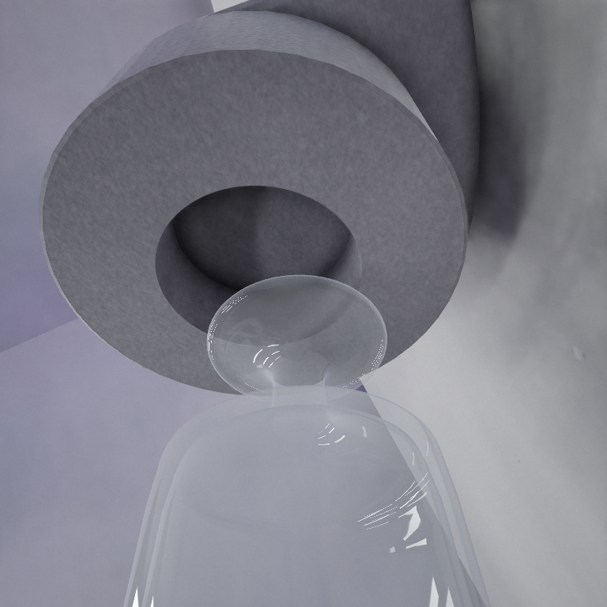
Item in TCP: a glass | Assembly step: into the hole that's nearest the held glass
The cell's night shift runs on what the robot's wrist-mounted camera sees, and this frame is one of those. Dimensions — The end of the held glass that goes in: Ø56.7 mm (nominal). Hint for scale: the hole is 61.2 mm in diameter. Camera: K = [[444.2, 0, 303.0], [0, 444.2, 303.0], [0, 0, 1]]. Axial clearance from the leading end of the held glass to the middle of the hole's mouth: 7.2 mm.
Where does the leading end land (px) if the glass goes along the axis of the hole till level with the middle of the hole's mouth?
(296, 325)
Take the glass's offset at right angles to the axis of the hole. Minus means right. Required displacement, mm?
11.6 mm
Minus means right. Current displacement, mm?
-11.6 mm
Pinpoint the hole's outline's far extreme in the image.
(262, 345)
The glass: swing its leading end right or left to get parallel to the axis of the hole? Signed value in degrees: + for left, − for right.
0
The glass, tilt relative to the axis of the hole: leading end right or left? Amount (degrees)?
0 deg
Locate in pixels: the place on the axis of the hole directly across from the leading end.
(259, 294)
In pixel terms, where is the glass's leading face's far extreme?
(294, 396)
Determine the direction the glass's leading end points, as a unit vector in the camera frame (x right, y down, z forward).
[-0.03, -0.65, 0.76]
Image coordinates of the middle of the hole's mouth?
(260, 278)
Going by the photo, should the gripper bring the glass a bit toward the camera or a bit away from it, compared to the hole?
A bit toward the camera, 20.5 mm.
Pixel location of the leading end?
(297, 342)
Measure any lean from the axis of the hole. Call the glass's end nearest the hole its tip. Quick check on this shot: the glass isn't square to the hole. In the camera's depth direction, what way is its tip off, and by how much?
Away from the camera, 2°
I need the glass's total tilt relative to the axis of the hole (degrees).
2
